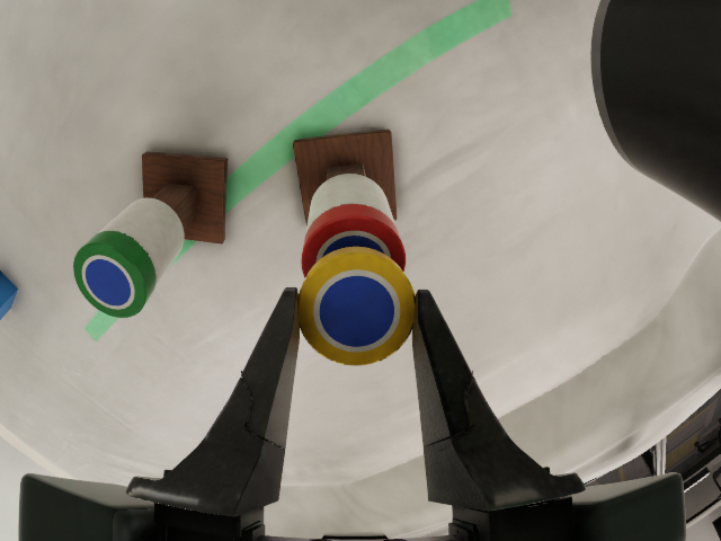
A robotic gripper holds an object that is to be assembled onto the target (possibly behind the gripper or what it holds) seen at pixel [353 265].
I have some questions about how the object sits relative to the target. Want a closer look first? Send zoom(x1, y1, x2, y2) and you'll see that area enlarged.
zoom(260, 180, 480, 400)
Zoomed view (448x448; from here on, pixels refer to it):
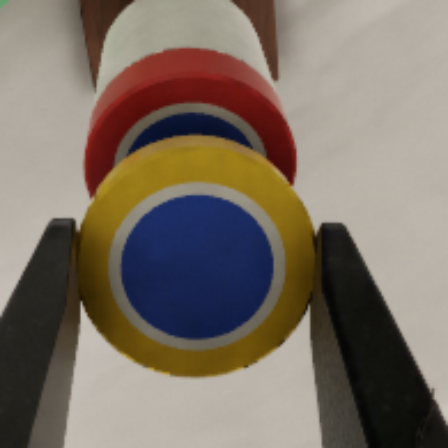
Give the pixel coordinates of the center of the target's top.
[191, 172]
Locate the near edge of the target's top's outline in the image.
[183, 73]
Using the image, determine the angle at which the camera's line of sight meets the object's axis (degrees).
17
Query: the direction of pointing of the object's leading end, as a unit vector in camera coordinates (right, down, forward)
[-0.04, -0.21, 0.98]
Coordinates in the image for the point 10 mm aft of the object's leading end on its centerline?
[196, 263]
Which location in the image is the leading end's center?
[194, 246]
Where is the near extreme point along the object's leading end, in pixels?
[185, 134]
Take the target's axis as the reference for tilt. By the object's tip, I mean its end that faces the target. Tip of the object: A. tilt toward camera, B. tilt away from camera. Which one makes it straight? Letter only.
A
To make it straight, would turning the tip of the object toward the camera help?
Yes
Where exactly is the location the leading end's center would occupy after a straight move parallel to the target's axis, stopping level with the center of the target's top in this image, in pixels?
[191, 206]
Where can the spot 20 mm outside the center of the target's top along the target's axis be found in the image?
[196, 234]
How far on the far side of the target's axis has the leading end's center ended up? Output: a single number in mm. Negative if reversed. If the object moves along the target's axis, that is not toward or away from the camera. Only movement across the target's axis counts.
8
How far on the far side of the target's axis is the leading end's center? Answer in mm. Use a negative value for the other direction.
8
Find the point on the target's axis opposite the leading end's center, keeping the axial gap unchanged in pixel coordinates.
[194, 210]
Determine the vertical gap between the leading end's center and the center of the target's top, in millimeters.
13
